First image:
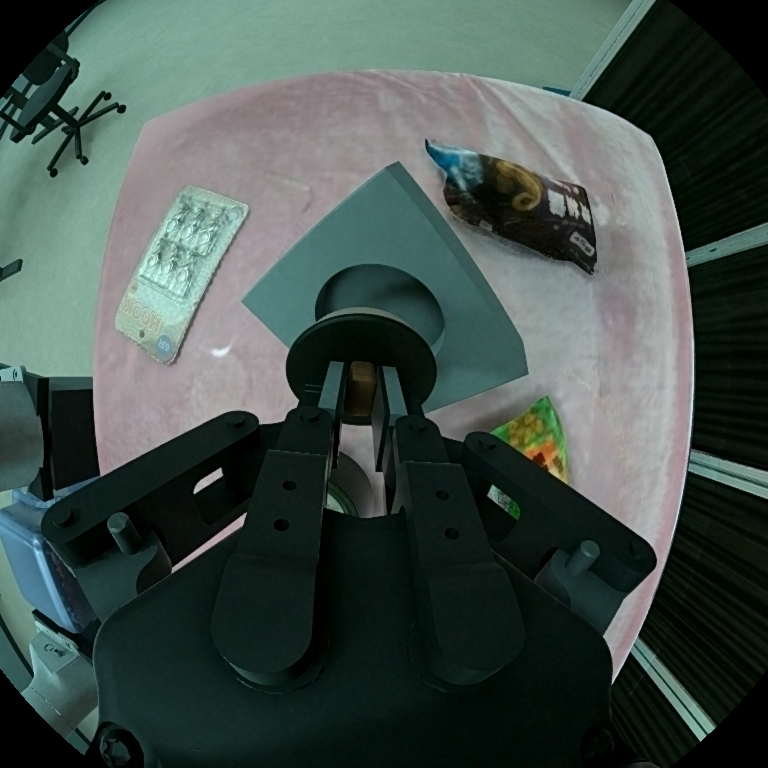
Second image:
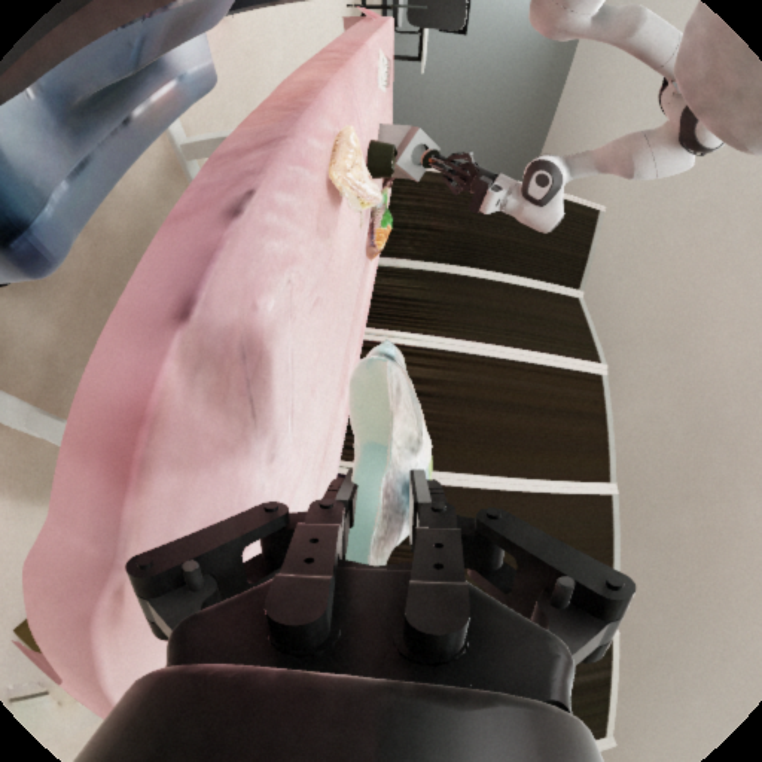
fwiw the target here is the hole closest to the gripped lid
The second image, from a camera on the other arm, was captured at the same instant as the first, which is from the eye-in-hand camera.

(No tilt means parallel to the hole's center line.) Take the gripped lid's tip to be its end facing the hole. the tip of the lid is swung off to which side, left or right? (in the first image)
left
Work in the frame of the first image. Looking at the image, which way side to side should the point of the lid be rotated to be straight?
Right
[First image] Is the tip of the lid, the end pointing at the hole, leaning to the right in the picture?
No
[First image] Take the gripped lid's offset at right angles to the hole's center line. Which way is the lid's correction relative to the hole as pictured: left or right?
Right
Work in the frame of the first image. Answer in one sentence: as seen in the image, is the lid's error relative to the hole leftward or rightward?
Its error is leftward.
